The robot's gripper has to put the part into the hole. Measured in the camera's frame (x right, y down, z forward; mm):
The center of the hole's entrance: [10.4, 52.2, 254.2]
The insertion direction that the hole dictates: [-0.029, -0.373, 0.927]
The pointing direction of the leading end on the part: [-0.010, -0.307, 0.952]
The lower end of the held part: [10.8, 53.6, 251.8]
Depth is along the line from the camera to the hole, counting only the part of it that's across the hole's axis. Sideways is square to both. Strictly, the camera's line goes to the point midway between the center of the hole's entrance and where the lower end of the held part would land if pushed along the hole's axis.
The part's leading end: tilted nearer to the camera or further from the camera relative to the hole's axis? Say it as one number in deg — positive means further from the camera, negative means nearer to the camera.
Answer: +4.2
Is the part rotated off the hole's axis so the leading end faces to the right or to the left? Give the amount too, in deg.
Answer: 0.6° right
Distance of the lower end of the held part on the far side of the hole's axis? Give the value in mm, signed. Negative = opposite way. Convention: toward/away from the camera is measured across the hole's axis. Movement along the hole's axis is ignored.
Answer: +0.4
